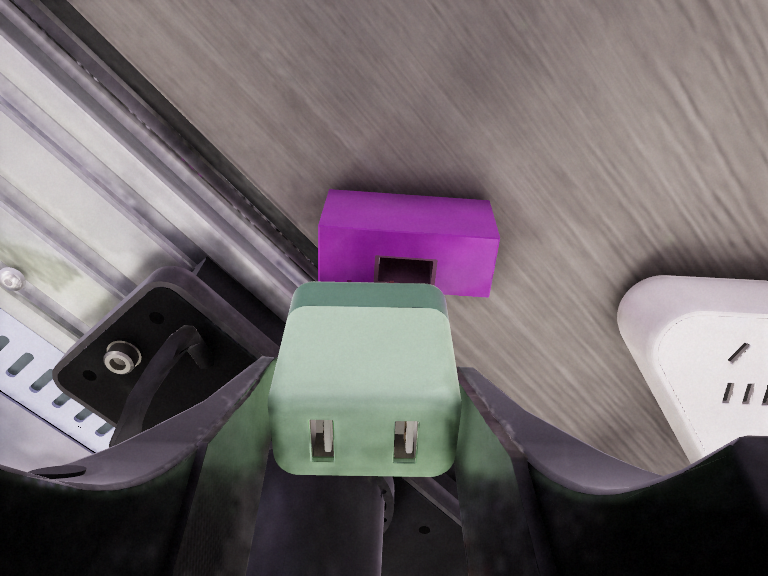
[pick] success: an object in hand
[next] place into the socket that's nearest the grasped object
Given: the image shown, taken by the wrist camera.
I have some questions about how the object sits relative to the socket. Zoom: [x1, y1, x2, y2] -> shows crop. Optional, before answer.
[280, 260, 460, 440]
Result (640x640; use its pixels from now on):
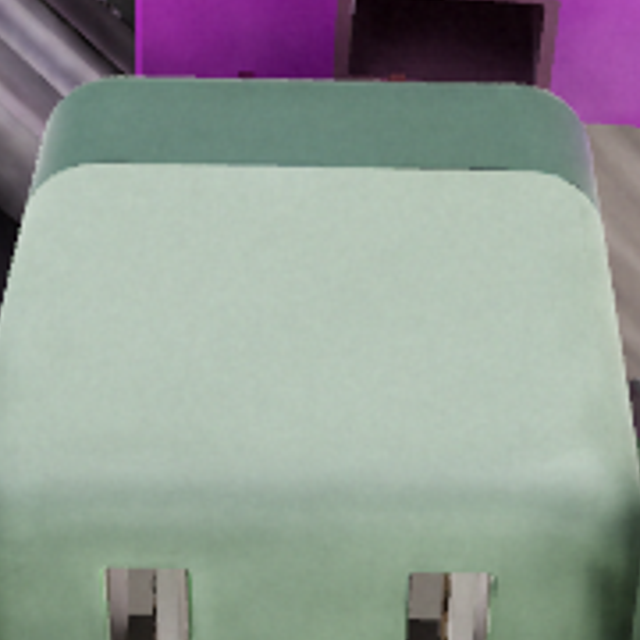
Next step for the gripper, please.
Tilt the object's tail end 2 degrees to the left, pivoting on its leading end. Turn it 2 degrees clockwise, as seen from its tail end. Shift the object 10.2 mm to the right and 5.3 mm toward the viewer. Then guide it straight in.
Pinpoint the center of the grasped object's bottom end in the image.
x=321, y=98
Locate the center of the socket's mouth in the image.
x=445, y=39
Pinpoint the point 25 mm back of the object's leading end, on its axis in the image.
x=314, y=279
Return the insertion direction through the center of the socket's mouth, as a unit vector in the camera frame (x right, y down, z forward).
[0.04, -0.53, 0.85]
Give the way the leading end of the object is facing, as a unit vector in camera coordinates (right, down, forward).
[0.00, -0.54, 0.84]
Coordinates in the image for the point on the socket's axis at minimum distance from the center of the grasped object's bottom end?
x=444, y=52
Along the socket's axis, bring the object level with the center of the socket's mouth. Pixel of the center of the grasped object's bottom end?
x=323, y=85
